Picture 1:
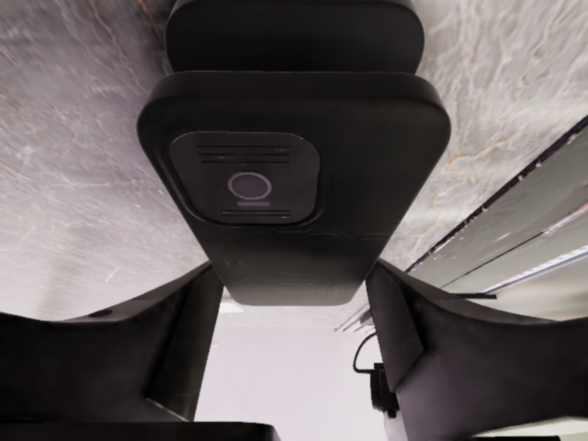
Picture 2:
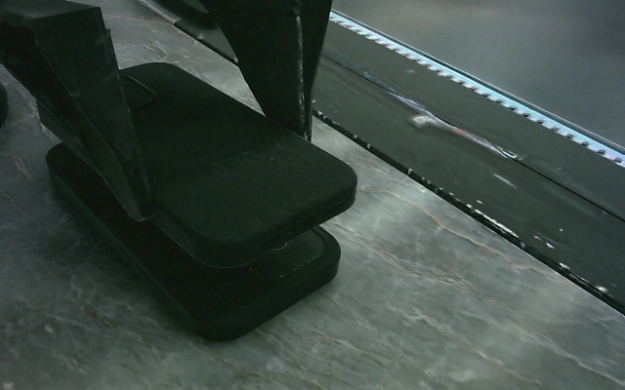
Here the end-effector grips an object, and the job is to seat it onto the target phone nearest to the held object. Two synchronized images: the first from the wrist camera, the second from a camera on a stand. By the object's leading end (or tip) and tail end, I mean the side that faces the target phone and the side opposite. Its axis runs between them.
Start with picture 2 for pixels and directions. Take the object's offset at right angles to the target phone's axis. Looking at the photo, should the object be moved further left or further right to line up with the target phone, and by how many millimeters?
Further left, 1.6 mm
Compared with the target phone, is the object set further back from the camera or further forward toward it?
Further forward
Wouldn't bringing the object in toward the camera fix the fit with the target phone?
No
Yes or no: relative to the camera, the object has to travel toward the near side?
No
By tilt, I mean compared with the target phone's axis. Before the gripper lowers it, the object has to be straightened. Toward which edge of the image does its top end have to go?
Right
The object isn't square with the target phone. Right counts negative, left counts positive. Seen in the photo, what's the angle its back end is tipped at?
2°
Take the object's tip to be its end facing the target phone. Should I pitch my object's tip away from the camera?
Yes.
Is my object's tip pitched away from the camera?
No.
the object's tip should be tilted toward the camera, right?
no
